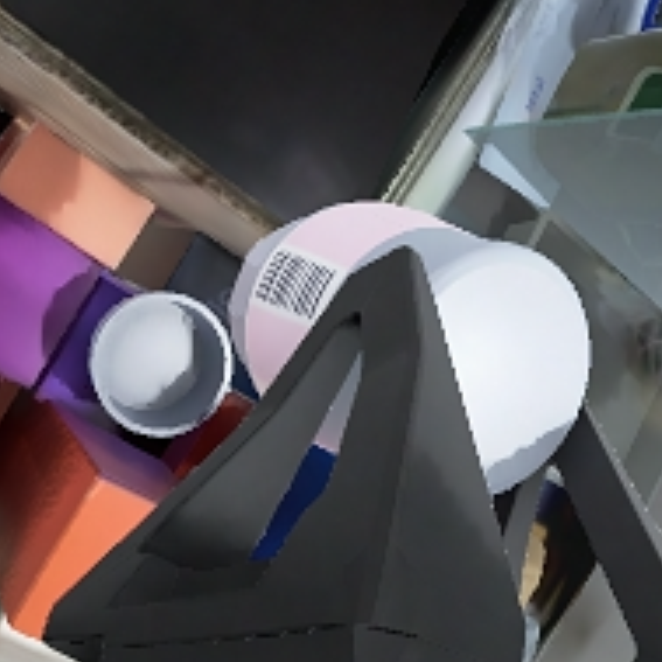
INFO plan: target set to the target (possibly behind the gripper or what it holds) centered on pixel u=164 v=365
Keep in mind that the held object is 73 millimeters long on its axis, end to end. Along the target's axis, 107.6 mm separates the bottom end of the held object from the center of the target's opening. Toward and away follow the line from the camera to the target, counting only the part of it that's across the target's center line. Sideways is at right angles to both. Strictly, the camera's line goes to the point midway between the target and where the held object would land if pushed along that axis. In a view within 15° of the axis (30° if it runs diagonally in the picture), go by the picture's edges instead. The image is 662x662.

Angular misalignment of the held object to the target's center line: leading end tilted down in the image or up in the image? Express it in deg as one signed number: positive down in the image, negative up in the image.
-2.5
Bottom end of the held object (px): (317, 307)
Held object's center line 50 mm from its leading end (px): (426, 350)
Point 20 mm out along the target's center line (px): (179, 377)
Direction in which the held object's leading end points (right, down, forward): [-0.52, -0.02, 0.85]
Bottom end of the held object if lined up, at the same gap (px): (281, 450)
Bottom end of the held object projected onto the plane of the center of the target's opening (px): (189, 268)
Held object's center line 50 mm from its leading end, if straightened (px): (430, 340)
